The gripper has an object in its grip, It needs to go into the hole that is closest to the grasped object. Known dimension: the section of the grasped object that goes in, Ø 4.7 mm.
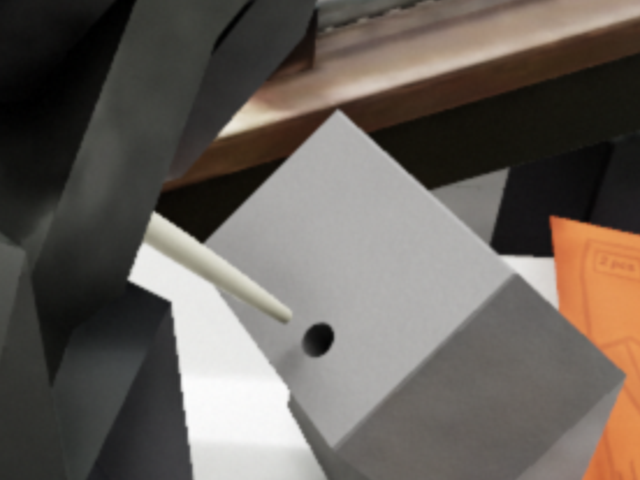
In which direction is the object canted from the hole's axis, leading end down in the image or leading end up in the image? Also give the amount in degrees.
up, 3°
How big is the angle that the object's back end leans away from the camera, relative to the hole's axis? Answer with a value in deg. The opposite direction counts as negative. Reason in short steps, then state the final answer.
Leading end at (286, 317)
30 mm back along its center line: (184, 249)
If it were straight, that would be at (181, 232)
The difference has a component of 12.1 px toward the camera
At about 4.0 px/mm, that's 12.1 / 4.0 = 3.0 mm
Its back end leans asin(3.0 / 30) = 6° that way, so its leading end points away from the camera
=> -6
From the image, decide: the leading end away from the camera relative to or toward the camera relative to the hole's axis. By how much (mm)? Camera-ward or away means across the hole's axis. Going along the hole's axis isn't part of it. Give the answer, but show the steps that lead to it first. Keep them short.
Leading end at (286, 317), hole at (317, 340)
Gap along the axis ≈ 5.1 mm
Pushed straight in, it lands at (303, 330)
Its miss has a component of 17.0 px away from the camera
Scale that way ≈ 4.39 px/mm
Offset = 17.0 / 4.39 = 3.9 mm
=> away, 3.9 mm
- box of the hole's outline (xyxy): [301, 322, 334, 357]
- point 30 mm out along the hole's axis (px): (213, 255)
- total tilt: 7°
